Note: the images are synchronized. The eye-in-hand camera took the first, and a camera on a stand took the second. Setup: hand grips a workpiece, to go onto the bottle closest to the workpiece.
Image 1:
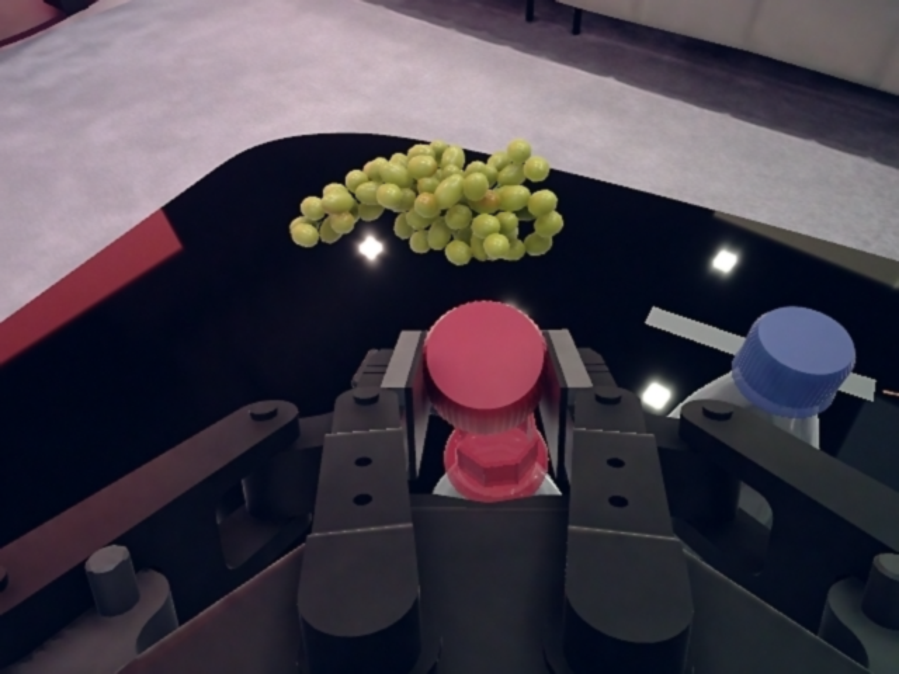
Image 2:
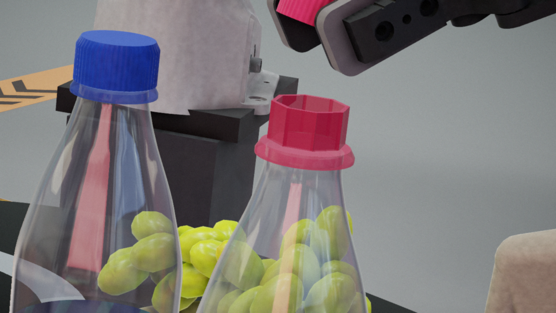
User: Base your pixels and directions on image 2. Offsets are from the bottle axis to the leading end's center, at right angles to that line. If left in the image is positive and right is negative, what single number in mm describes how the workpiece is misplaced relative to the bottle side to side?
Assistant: -0.7 mm

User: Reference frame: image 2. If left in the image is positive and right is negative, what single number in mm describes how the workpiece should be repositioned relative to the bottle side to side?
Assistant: +0.7 mm

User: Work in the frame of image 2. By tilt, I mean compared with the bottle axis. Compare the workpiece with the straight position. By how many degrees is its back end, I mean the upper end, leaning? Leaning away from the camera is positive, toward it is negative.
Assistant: +8°

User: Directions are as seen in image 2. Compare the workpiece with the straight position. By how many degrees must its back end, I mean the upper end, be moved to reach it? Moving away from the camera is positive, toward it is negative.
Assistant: -8°

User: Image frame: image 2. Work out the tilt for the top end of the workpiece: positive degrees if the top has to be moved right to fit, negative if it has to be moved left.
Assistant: -13°

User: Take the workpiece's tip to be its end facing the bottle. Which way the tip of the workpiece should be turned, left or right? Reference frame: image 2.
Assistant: It should be turned to the right.

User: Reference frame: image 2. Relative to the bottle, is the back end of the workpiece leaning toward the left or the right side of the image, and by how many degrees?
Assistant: Toward the right side, 13 degrees

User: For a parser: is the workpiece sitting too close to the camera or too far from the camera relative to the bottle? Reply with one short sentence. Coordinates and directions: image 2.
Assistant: It is too close to the camera.

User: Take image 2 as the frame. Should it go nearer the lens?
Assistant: No

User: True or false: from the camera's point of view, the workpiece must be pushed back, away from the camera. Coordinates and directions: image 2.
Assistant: True
